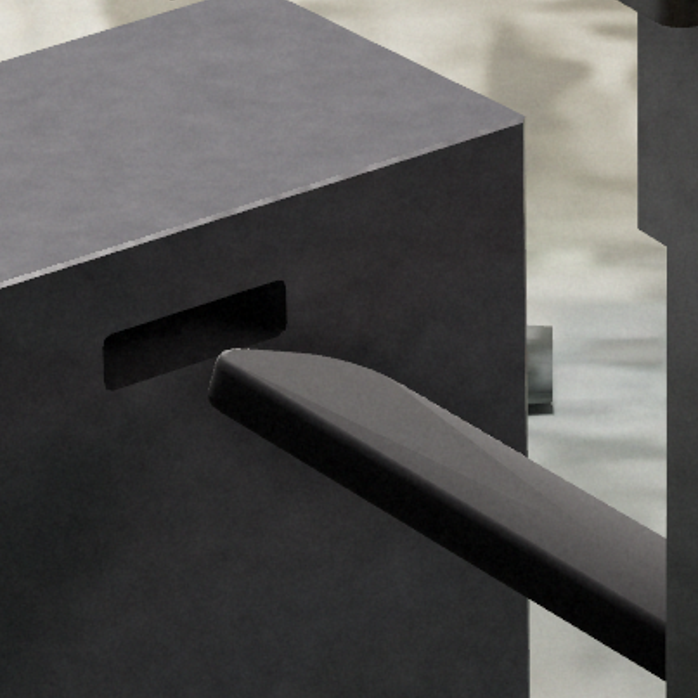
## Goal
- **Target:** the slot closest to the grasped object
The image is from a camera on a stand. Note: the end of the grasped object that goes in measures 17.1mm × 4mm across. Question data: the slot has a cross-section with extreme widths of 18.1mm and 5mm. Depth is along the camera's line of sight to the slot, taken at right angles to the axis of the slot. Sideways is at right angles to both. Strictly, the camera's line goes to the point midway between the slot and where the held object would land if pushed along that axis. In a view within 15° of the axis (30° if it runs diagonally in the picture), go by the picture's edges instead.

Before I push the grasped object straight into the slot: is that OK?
No. Turn the grasped object 20° anticlockwise, as seen from its back end. Then push it straight in.

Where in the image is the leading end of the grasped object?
[267, 371]

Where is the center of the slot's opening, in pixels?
[195, 335]

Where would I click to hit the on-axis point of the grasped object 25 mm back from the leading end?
[452, 482]

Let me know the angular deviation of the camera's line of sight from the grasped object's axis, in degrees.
41°

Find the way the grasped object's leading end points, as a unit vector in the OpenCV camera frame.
[-0.52, -0.35, 0.78]

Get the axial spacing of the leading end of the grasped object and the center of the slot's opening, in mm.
9.7 mm

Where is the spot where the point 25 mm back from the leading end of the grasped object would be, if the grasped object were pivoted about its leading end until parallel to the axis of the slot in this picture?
[459, 478]

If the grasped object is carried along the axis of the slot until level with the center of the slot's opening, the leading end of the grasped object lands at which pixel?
[195, 331]
